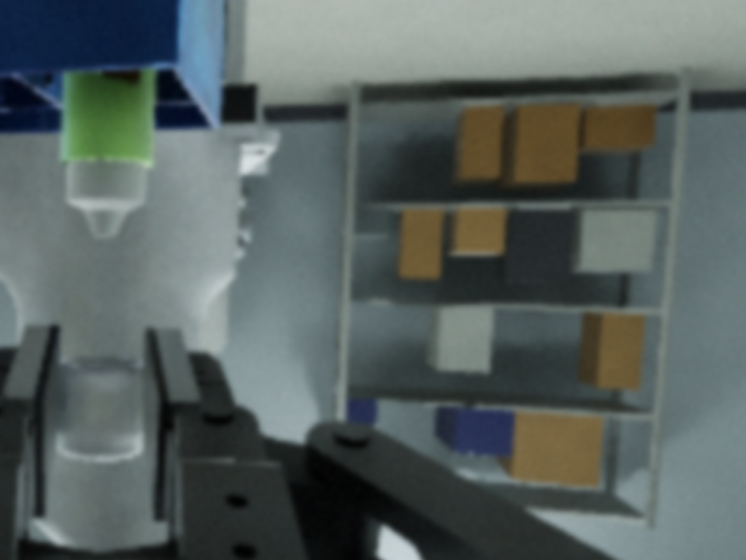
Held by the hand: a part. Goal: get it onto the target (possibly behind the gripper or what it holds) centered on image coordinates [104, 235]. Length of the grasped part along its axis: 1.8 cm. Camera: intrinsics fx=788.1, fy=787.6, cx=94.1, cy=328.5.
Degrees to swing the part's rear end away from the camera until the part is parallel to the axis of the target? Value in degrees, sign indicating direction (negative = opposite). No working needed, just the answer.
-0.8
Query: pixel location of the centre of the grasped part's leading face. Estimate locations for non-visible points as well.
[101, 361]
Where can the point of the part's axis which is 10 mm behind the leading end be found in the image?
[100, 410]
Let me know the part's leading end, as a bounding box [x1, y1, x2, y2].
[57, 356, 145, 368]
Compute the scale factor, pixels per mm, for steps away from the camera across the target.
0.2
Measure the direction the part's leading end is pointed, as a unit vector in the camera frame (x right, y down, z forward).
[0.02, -1.00, -0.09]
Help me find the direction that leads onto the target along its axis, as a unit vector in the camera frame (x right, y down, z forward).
[0.02, -1.00, -0.08]
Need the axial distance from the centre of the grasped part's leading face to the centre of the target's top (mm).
26 mm
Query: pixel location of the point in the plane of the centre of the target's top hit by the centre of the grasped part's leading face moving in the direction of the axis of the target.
[104, 236]
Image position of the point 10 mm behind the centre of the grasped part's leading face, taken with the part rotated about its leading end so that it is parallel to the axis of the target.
[100, 410]
